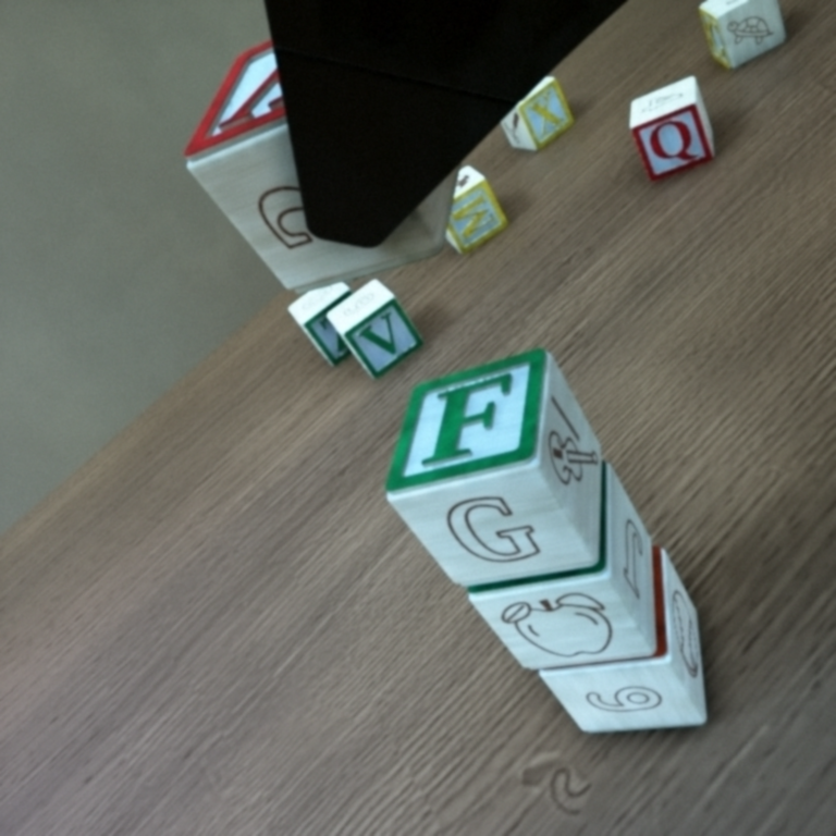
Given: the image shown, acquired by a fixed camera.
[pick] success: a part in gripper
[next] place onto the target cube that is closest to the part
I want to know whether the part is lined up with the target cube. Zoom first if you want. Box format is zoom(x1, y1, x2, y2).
zoom(190, 70, 690, 570)
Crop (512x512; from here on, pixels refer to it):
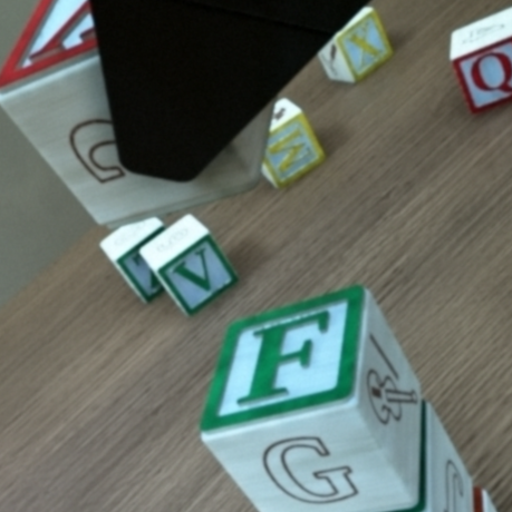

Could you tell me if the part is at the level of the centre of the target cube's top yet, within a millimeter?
no

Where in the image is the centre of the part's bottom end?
(195, 153)

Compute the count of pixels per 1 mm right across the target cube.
5.6

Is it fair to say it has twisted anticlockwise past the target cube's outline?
No

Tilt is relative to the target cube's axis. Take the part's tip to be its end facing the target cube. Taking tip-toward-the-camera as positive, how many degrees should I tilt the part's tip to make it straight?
10 degrees

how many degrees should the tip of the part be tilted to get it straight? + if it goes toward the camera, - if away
+10°

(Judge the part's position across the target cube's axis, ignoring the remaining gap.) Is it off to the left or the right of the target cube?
right

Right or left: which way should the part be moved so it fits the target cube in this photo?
left

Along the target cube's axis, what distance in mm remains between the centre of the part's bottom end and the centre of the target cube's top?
34.1 mm

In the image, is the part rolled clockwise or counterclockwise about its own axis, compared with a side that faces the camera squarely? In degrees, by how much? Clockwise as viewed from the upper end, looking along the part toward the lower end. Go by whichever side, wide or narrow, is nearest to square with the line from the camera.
clockwise, 31 degrees

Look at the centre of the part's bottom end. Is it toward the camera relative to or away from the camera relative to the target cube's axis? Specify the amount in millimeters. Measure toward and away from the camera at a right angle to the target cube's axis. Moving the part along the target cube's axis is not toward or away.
away, 16.1 mm

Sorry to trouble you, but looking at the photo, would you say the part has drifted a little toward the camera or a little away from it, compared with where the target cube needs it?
away

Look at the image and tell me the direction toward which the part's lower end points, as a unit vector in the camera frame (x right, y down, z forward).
[0.46, 0.58, 0.67]

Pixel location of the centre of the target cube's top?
(282, 355)

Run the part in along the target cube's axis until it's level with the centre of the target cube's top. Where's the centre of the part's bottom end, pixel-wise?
(285, 298)

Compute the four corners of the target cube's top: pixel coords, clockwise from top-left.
(228, 323), (364, 282), (350, 396), (196, 432)
